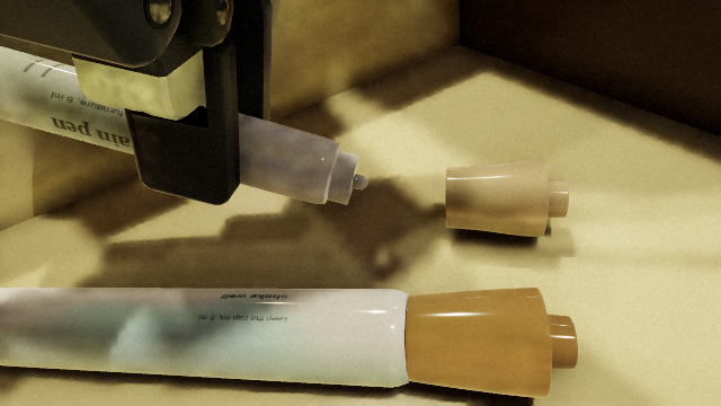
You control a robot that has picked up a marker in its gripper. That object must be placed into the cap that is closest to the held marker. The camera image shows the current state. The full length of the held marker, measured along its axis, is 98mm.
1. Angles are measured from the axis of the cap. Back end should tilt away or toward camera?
away
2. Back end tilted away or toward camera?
toward
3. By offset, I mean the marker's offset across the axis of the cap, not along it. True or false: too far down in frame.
False
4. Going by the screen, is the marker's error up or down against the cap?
The error is up on the screen.
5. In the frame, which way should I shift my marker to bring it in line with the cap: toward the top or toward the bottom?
bottom
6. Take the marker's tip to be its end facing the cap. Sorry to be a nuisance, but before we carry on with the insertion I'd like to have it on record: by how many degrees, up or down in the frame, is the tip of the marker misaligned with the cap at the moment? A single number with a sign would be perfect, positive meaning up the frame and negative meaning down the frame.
-15°
